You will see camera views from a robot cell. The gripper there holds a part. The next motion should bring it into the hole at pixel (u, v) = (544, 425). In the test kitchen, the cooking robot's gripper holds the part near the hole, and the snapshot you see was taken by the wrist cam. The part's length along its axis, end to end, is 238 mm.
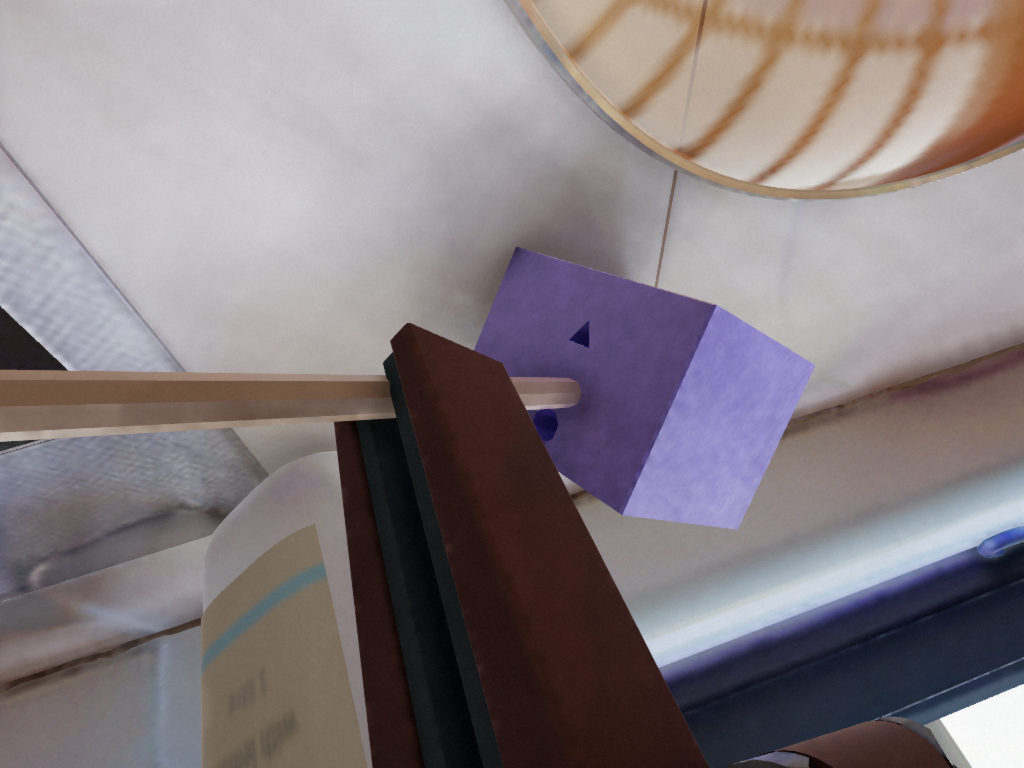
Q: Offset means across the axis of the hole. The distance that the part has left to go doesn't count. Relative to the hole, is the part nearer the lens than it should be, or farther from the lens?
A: Nearer

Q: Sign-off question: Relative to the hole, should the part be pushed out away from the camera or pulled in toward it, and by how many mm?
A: Out away from the camera, 8.0 mm

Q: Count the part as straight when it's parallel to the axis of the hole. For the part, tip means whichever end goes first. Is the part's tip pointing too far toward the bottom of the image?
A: No

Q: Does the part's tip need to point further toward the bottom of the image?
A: Yes

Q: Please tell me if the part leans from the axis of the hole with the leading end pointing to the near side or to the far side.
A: Far side
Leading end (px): (568, 392)
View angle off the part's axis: 27 degrees
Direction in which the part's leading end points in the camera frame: [0.53, 0.00, 0.85]
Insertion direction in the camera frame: [0.71, 0.21, 0.67]
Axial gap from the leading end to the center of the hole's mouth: 0.0035 m
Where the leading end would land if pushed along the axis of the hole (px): (578, 395)
